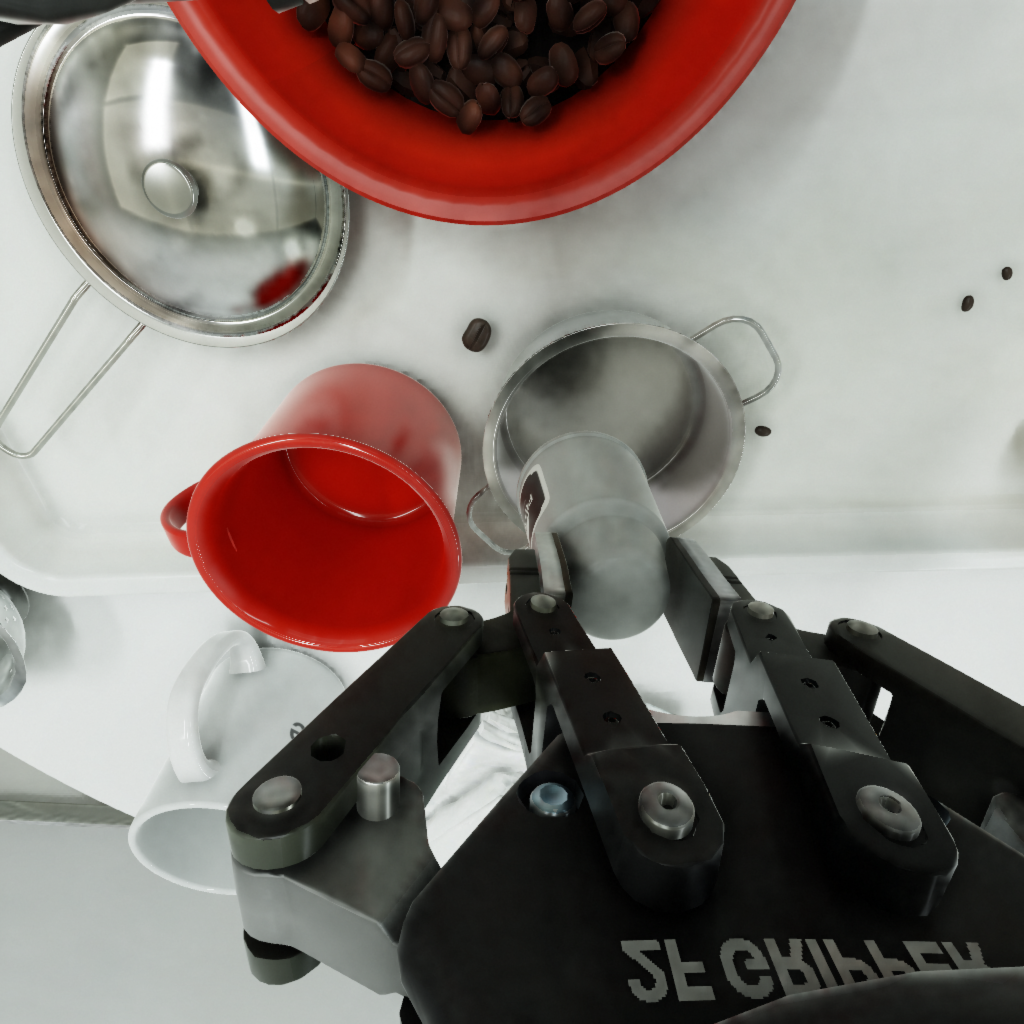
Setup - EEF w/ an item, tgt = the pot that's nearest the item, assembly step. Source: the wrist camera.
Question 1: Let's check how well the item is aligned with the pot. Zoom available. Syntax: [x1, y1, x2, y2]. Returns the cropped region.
[220, 280, 710, 770]
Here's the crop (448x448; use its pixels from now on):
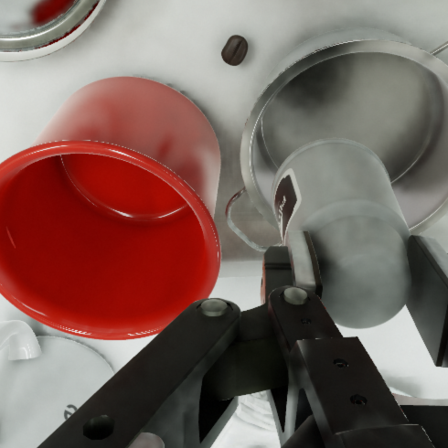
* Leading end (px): [330, 194]
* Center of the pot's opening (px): [358, 159]
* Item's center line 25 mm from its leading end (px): [339, 222]
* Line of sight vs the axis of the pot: 29°
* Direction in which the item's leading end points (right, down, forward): [-0.03, -0.42, 0.91]
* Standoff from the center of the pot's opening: 17.0 mm
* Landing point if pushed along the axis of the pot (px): [326, 173]
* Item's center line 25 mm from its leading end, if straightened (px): [337, 231]

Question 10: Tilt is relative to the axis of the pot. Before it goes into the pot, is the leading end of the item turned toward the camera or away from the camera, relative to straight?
away

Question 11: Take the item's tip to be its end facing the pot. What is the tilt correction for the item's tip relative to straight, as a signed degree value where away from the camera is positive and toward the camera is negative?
-8°

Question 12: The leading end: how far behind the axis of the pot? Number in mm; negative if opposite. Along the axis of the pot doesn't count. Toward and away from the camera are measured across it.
2.8

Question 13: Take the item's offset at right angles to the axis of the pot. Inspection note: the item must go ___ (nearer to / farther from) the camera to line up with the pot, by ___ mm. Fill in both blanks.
Nearer to, 2.8 mm

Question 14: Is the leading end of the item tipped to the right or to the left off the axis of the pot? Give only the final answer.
Left
